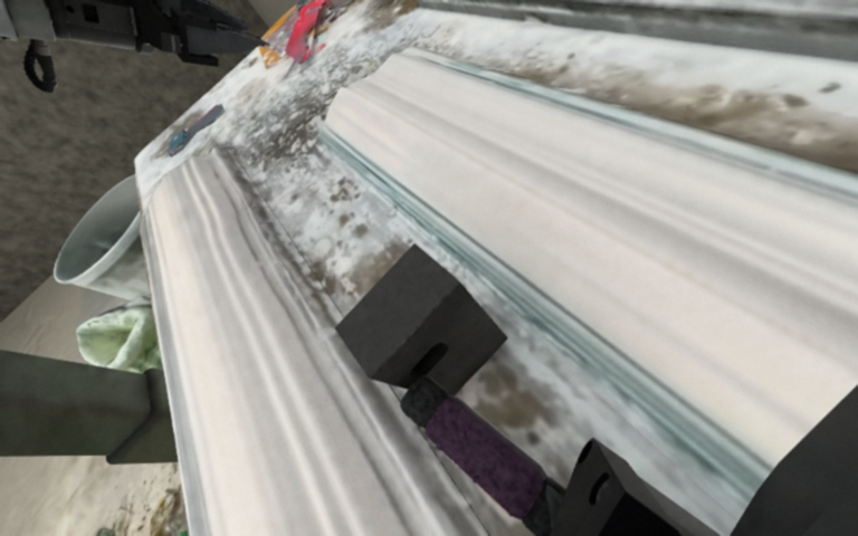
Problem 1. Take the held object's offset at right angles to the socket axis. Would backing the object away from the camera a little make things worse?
Yes
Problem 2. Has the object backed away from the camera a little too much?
Yes
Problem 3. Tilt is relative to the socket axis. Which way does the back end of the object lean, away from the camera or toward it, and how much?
Away from the camera, 8 degrees.
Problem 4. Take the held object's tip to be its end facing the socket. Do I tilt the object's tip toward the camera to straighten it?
No.
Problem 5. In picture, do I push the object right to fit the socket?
Yes
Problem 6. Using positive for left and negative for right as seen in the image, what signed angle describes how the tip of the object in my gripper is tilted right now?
10°
